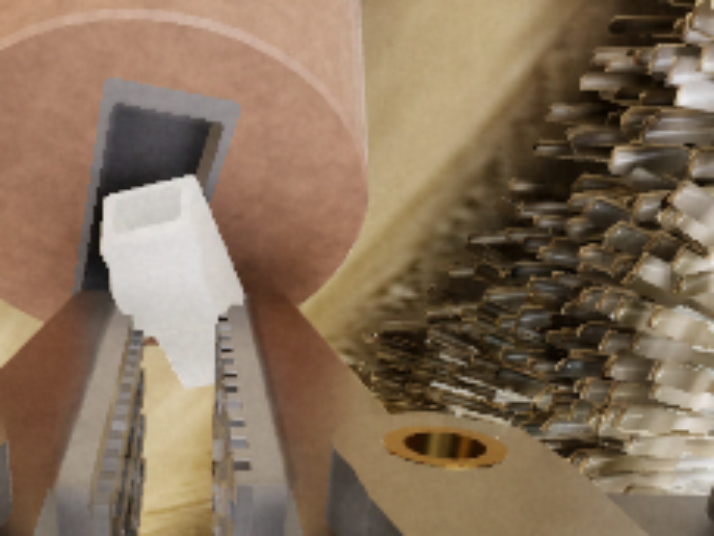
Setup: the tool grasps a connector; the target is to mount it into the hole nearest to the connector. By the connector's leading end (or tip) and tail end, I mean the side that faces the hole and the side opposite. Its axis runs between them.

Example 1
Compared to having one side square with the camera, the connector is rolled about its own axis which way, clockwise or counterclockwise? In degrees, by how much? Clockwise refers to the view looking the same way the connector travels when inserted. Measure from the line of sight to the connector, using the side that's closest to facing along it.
Counterclockwise, 19°

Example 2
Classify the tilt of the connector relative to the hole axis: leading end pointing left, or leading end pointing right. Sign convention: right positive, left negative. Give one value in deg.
-1

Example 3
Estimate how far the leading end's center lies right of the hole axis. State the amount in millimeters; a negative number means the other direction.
+5.1

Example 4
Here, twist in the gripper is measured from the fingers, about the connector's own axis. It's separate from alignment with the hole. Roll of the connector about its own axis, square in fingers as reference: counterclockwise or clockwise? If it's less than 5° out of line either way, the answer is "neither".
Counterclockwise

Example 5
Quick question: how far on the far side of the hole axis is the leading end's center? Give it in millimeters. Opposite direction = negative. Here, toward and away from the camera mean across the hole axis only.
+7.1

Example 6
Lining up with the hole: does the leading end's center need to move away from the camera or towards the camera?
Towards

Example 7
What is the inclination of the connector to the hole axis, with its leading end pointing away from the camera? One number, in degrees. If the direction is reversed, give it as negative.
+1

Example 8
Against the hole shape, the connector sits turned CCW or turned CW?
CCW

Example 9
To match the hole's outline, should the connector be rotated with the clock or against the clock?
with
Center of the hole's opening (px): (144, 217)
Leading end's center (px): (189, 269)
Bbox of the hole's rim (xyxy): [81, 102, 225, 304]

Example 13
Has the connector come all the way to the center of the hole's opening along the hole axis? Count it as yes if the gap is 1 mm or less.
Yes
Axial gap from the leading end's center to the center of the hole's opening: 0.6 mm
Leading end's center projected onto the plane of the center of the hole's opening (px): (189, 265)
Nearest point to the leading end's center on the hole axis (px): (144, 221)
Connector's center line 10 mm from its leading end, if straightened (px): (187, 344)
